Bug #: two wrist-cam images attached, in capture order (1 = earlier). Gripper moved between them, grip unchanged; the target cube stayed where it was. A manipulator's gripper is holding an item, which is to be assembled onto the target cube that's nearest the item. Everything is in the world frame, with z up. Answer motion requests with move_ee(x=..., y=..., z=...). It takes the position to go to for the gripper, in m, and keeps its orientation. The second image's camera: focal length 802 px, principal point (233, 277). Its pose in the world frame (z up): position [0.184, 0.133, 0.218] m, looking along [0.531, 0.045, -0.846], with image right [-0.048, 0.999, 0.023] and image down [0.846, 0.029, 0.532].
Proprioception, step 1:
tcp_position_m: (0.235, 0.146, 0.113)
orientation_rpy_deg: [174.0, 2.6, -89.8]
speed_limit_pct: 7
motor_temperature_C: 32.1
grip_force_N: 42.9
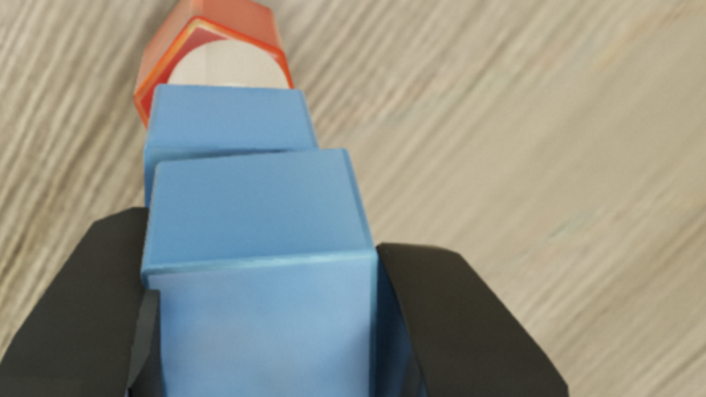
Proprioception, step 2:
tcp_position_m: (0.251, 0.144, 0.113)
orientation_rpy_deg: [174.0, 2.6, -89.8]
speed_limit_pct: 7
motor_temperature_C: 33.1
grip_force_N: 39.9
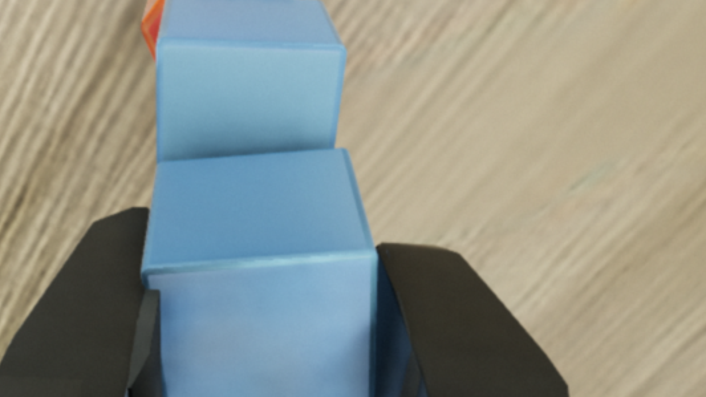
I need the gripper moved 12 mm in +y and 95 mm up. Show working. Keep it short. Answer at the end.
Now at (0.251, 0.144, 0.113)
Move by (0.000, 0.012, 0.095)
x: 0.251 + 0.000 = 0.251
y: 0.144 + 0.012 = 0.156
z: 0.113 + 0.095 = 0.208
=> move_ee(x=0.251, y=0.156, z=0.208)
